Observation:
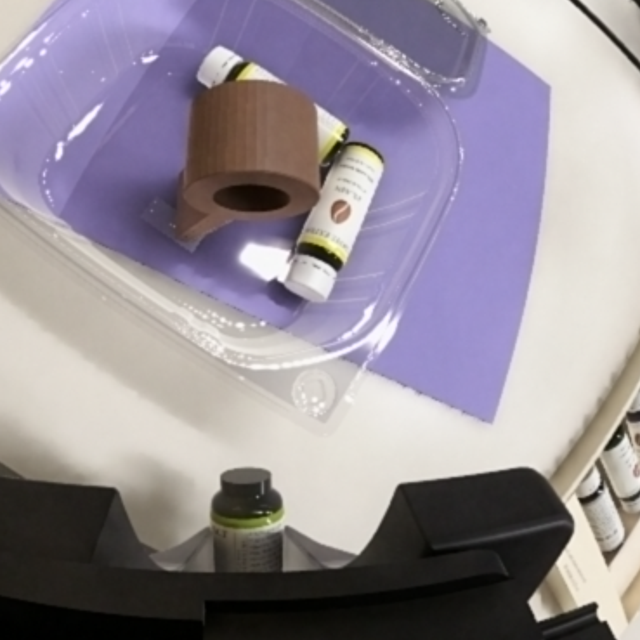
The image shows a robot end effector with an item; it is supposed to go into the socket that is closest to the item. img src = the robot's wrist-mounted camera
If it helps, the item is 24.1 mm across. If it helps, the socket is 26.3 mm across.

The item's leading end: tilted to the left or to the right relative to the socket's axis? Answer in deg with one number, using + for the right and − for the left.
-3
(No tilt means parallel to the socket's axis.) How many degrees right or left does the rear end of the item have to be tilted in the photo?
3° left.
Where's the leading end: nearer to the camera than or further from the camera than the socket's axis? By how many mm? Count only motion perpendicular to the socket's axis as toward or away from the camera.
0 mm
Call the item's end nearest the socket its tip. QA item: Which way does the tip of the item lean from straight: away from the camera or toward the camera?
The tip leans 6° toward the camera.
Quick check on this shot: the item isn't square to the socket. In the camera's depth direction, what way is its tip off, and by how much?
Toward the camera, 6°
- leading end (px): [245, 475]
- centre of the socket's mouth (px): [251, 199]
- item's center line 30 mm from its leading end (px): [248, 556]
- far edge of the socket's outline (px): [251, 212]
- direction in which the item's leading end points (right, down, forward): [-0.03, -1.00, 0.05]
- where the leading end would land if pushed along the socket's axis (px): [252, 199]
